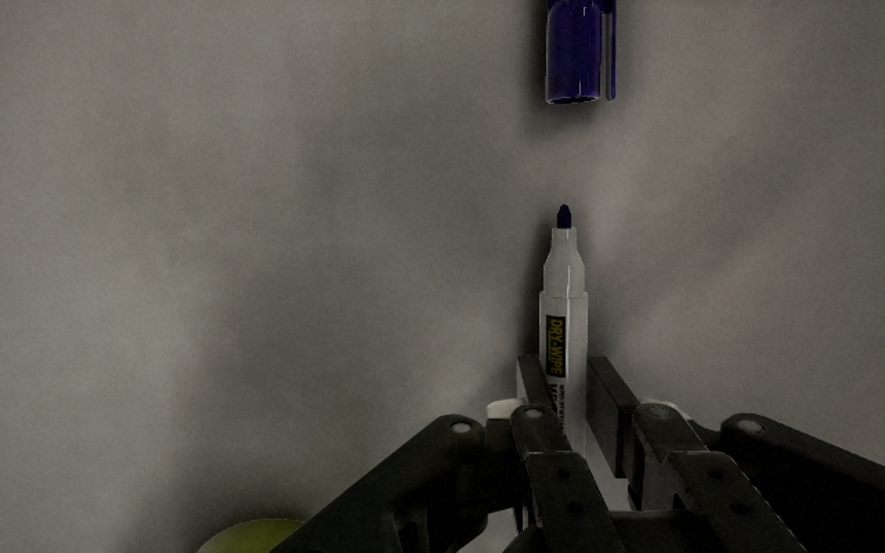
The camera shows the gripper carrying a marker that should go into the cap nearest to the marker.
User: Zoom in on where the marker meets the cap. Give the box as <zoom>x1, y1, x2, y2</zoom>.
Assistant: <zoom>440, 70, 710, 340</zoom>
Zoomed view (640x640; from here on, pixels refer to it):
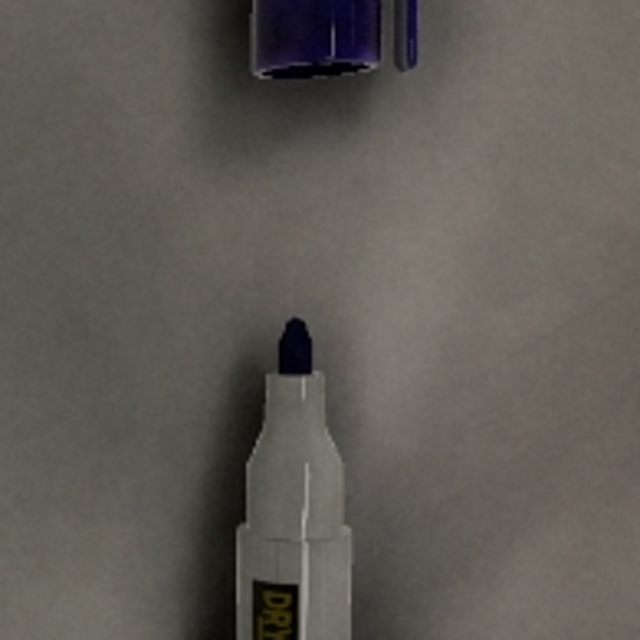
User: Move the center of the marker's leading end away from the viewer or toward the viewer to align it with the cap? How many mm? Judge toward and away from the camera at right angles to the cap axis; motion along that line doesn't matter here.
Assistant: Hard to tell from this view: probably between 5.0 mm toward and 8.0 mm away. A closer look or another angle would help.
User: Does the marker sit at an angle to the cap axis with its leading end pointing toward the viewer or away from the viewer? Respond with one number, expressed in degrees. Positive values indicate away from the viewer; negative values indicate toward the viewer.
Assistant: 1
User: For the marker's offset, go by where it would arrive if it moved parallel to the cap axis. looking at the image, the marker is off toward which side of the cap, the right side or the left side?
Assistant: the left side
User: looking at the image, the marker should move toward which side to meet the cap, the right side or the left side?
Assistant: the right side
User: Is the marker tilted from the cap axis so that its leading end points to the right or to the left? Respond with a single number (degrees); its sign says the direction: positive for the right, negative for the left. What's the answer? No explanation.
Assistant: -1
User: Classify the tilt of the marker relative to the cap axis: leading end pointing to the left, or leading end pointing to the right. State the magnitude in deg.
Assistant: 1 deg left
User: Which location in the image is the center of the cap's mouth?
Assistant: x=315, y=70
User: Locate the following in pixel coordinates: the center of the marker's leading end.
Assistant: x=295, y=316
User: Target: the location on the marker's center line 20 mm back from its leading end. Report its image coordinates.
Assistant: x=294, y=467
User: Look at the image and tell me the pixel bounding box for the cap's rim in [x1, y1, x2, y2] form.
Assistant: [261, 61, 370, 77]
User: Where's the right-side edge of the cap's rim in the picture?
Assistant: x=370, y=66
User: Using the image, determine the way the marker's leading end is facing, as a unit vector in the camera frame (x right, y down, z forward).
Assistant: [-0.04, -0.98, -0.19]
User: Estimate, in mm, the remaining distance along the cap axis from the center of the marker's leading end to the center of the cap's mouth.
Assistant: 30.6 mm
